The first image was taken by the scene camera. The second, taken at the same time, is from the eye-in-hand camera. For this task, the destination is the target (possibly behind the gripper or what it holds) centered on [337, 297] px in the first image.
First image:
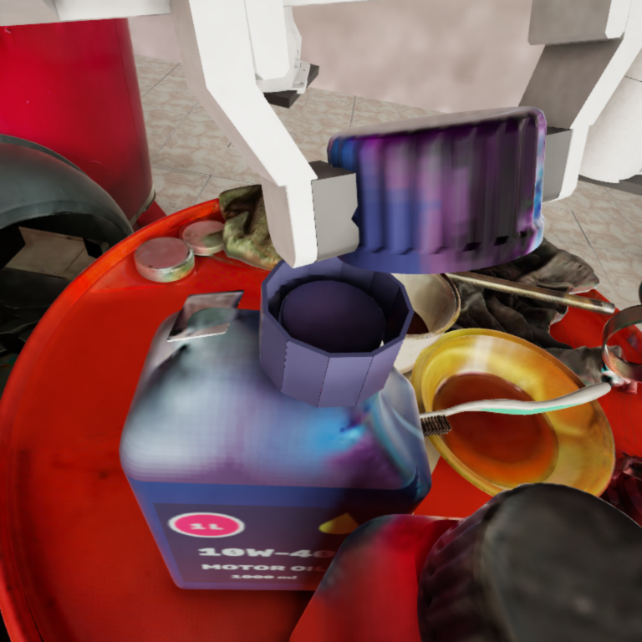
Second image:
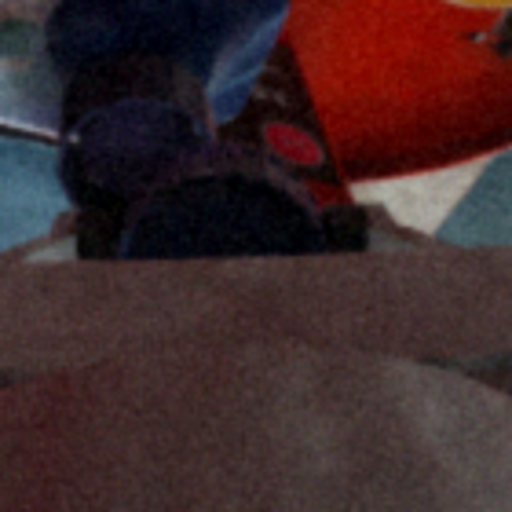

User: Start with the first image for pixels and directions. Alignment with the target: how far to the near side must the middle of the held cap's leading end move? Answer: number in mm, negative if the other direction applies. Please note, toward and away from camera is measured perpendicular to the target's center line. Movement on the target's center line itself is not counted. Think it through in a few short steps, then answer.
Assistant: The first image: leading end at [432, 238], target at [337, 297]
The second image: leading end at [222, 239], target at [138, 168]
Let g be the gap along the axis, d the offset away from the first image's camera, and s the offset to the right in the first image
s ≈ 18.7 mm
In the first image it looks 19.3 mm out along the axis: 0.73 g + 0.68 d - 0.07 s = 19.3
In the second image it looks 18.3 mm out along the axis: 0.62 g - 0.62 d + 0.49 s = 18.3
Solving: g = 21.7 mm, d = 7.0 mm
Final answer: 7.0

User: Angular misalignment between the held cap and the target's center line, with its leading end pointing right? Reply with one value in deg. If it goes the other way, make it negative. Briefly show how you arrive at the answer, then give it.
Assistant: Leading end at [432, 238]
20 mm back along its center line: [430, 151]
If it were straight, that would be at [462, 161]
The difference has a component of 31.8 px left
At about 4.63 px/mm, that's 31.8 / 4.63 = 6.9 mm
Its back end leans asin(6.9 / 20) = 20° that way, so its leading end points right
Final answer: 20

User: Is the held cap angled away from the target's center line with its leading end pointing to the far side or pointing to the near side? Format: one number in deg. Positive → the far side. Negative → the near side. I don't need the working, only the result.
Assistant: -16
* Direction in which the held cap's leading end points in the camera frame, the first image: [0.13, 0.89, 0.44]
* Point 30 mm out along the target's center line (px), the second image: [144, 250]
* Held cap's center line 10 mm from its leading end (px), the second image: [222, 253]
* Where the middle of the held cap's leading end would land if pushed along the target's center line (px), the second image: [212, 182]
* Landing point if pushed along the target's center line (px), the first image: [407, 301]

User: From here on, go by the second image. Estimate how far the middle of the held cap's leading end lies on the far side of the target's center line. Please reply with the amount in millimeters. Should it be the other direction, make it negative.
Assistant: 7.6
